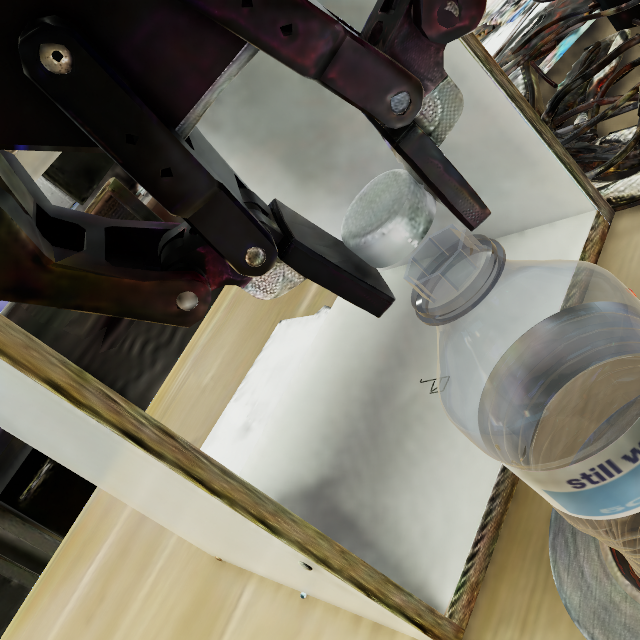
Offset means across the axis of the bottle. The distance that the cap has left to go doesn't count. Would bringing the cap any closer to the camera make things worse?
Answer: No

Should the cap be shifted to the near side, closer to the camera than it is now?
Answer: Yes

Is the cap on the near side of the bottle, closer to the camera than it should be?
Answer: No

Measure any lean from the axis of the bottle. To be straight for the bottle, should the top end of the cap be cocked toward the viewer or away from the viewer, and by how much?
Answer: Away from the viewer, 7°

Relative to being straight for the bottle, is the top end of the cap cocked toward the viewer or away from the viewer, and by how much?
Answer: Toward the viewer, 7°

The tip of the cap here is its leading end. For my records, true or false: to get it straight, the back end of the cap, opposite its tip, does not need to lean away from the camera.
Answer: False

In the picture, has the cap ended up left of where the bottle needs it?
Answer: Yes

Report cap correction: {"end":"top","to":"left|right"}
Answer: {"end":"top","to":"right"}
